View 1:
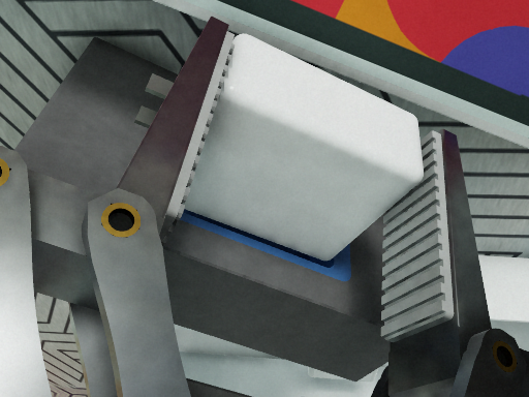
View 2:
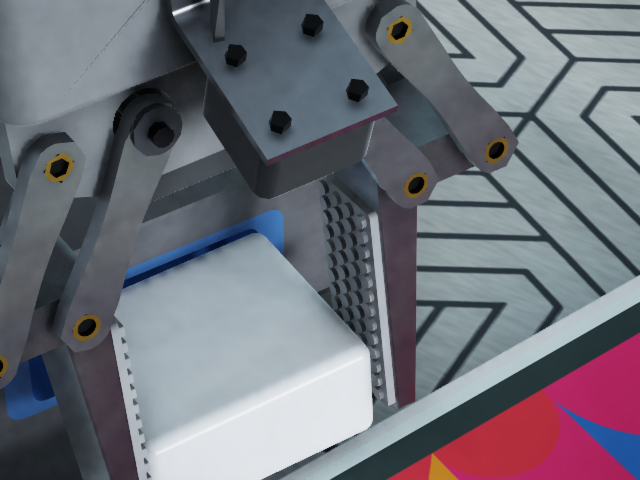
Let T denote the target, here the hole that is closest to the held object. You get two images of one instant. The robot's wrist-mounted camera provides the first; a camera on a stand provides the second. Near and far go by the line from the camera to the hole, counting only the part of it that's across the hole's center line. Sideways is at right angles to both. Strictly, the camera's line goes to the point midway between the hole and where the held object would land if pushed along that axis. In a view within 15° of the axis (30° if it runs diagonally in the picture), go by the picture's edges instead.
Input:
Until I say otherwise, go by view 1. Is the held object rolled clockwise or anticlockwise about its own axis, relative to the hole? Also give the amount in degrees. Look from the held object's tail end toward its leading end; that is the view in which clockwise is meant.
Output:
0°

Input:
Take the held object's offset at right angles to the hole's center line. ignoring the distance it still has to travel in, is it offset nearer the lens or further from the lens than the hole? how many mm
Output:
nearer the lens, 3 mm

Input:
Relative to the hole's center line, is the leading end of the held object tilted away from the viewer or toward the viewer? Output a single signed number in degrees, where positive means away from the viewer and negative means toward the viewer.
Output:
6

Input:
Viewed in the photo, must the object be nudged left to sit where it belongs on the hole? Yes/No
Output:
No
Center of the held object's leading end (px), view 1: [255, 205]
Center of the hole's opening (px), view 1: [257, 206]
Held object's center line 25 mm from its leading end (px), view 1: [288, 161]
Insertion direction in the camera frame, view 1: [-0.44, 0.61, 0.66]
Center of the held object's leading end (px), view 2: [156, 311]
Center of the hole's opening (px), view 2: [146, 314]
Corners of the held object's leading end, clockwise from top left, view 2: [40, 319], [258, 226], [265, 304], [54, 397]
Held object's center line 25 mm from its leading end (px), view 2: [208, 373]
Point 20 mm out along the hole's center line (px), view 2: [186, 370]
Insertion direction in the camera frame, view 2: [-0.51, -0.62, 0.60]
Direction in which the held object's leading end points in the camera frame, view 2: [-0.52, -0.54, 0.66]
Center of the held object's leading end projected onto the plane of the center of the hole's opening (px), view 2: [152, 305]
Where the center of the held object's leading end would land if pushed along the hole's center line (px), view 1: [252, 209]

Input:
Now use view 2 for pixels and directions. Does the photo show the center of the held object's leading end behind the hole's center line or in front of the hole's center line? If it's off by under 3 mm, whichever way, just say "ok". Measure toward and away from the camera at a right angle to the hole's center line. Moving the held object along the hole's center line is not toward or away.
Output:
ok

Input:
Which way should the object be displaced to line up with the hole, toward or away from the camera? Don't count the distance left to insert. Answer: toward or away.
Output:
away
